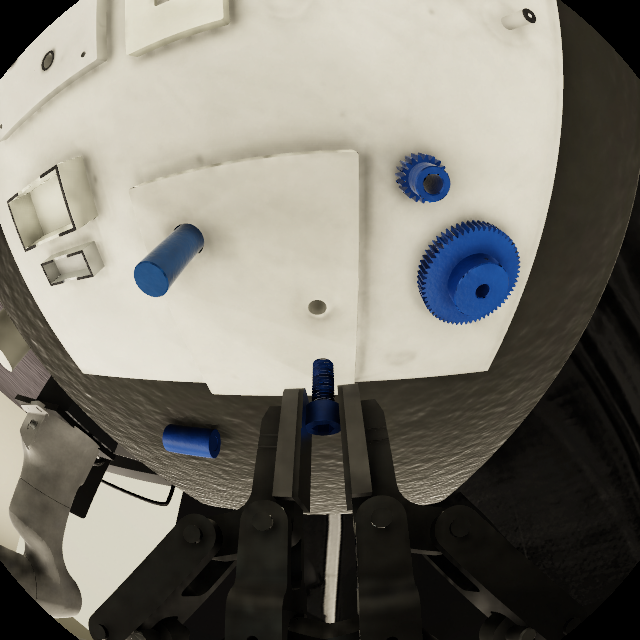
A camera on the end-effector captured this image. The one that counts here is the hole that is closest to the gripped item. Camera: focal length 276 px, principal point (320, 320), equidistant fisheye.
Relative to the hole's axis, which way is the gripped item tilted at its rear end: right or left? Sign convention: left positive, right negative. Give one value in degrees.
0
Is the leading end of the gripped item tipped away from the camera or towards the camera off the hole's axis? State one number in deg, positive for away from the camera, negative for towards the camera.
-4
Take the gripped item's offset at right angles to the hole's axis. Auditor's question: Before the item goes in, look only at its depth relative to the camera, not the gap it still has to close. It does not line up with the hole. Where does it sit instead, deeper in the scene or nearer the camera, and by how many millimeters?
Nearer the camera, 4.9 mm
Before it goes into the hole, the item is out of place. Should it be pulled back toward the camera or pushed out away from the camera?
Pushed out
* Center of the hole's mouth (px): (317, 307)
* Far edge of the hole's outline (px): (317, 314)
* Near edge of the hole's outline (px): (317, 300)
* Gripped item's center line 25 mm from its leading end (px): (323, 424)
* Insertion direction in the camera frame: [0.01, -0.63, 0.78]
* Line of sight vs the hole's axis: 37 degrees
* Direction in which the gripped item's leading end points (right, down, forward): [0.00, -0.68, 0.73]
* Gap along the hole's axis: 42.0 mm
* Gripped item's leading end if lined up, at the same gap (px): (315, 372)
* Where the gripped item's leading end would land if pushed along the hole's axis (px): (323, 299)
